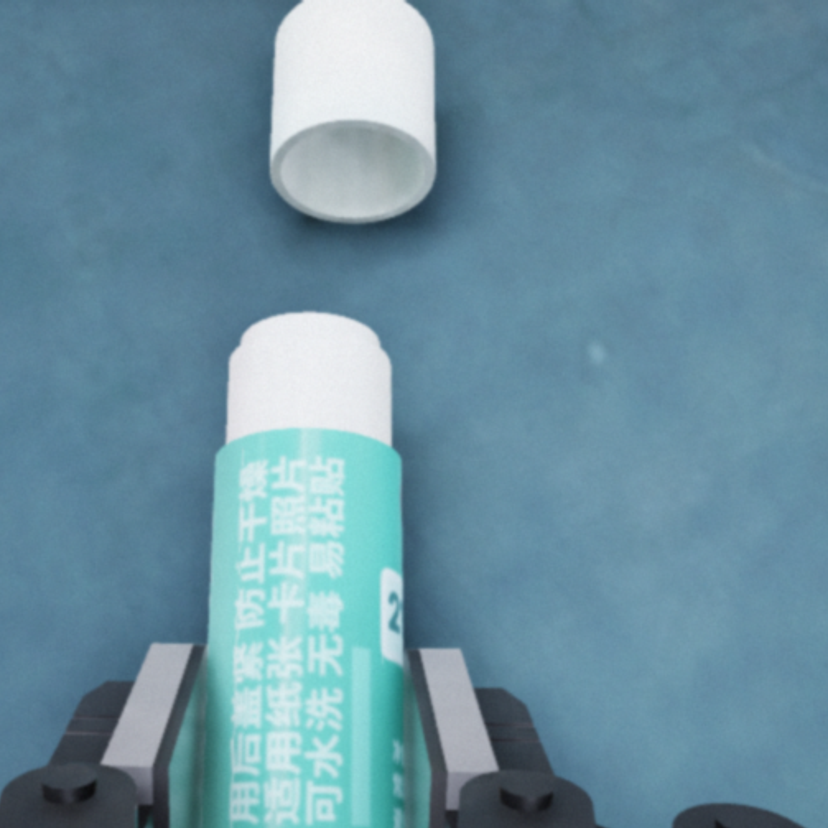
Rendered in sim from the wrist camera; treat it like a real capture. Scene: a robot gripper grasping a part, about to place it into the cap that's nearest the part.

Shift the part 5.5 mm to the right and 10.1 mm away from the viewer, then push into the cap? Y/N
No. Swing the part's rear end 4 deg toward the viewer, pivoting on its leading end. Then make that move, and push it straight in.
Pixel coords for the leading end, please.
(310, 344)
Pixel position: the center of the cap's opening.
(352, 174)
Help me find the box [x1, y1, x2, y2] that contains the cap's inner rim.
[281, 127, 423, 217]
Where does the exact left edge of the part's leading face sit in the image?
(240, 343)
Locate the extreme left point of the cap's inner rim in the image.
(280, 173)
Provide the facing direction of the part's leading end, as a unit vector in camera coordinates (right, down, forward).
[0.01, -0.95, 0.31]
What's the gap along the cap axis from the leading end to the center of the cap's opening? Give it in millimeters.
35.3 mm
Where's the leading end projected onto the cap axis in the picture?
(349, 381)
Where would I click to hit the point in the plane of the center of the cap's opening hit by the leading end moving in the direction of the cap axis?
(316, 129)
